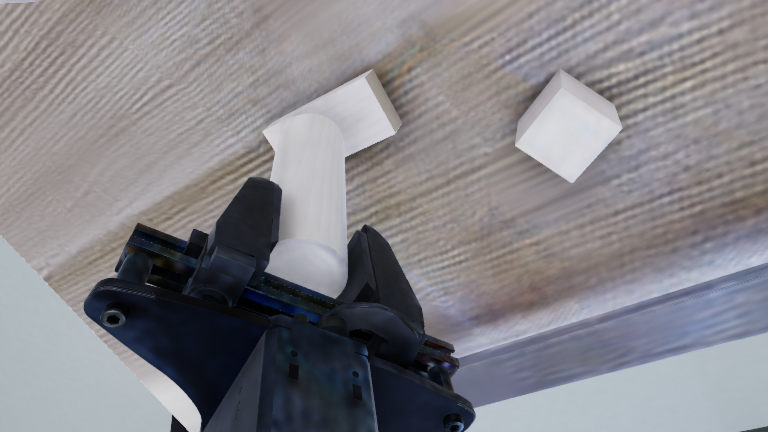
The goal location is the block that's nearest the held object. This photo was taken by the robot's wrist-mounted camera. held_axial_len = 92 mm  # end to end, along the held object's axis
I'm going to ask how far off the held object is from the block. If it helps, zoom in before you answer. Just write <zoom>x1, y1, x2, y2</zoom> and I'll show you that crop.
<zoom>70, 0, 450, 380</zoom>
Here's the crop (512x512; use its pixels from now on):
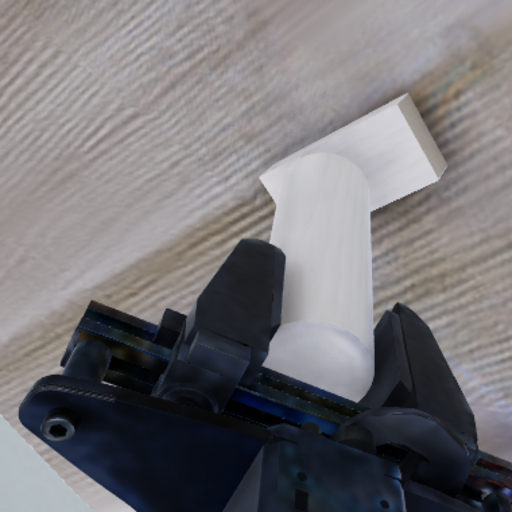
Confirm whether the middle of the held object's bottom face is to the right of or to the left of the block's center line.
Left
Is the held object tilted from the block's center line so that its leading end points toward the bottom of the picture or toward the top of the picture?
Up
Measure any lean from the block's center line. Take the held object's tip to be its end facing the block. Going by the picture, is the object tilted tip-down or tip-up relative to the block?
tip-up
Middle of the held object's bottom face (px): (325, 193)
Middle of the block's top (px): (345, 178)
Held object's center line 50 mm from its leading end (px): (318, 275)
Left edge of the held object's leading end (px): (280, 196)
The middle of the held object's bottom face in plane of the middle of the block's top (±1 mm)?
No
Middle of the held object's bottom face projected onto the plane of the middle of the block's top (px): (339, 178)
